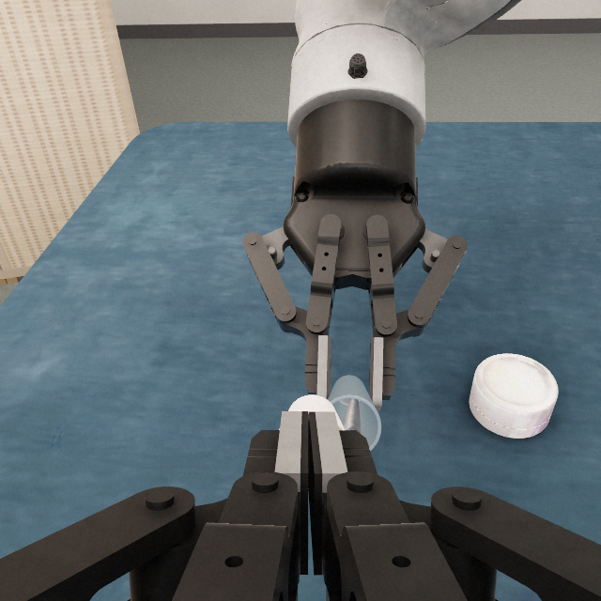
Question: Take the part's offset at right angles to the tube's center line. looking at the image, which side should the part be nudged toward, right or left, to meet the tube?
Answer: right
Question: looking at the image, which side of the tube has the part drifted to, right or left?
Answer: left
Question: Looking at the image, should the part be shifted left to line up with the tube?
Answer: No
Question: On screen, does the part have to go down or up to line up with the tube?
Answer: Down
